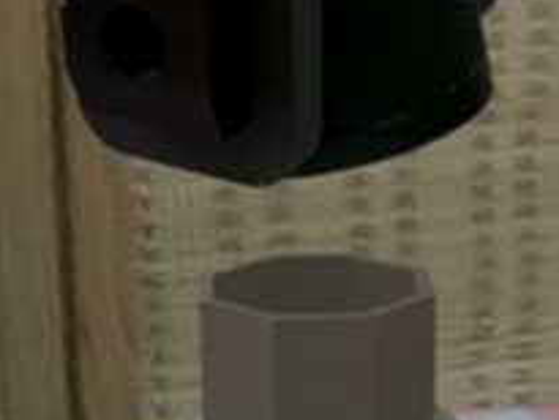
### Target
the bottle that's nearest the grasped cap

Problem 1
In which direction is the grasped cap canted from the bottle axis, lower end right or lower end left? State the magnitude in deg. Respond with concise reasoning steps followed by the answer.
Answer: Lower end at (342, 119)
10 mm back along its center line: (318, 20)
If it were straight, that would be at (341, 15)
The difference has a component of 23.5 px left
At about 10.71 px/mm, that's 23.5 / 10.71 = 2.2 mm
Its tail end leans asin(2.2 / 10) = 13° that way, so its lower end points right
=> Right, 13°
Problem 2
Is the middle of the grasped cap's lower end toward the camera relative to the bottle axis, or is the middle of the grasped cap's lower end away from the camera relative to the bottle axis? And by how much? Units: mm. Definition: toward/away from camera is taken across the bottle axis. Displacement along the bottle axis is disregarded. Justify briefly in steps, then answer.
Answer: Lower end at (342, 119), bottle at (314, 283)
Gap along the axis ≈ 16.8 mm
Pushed straight on, it lands at (344, 289)
Its miss has a component of 5.8 px toward the camera
Scale that way ≈ 2.86 px/mm
Offset = 5.8 / 2.86 = 2.0 mm
=> Toward, 2.0 mm
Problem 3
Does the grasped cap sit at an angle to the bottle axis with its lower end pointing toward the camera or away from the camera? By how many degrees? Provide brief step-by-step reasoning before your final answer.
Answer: If it were straight, the grasped cap would be seen about 78° from end-on
It's seen about 72° from end-on
Its tail end leans 78 - 72 = 6° toward the camera, so its lower end points away from the camera
=> Away, 6°
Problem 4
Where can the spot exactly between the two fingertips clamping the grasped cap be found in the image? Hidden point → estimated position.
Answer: (301, 13)
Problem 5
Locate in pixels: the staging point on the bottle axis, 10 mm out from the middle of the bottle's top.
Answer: (313, 184)
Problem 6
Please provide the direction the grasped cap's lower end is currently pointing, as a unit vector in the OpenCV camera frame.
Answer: [0.19, 0.89, 0.42]
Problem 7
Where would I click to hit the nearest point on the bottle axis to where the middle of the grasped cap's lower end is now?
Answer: (312, 115)
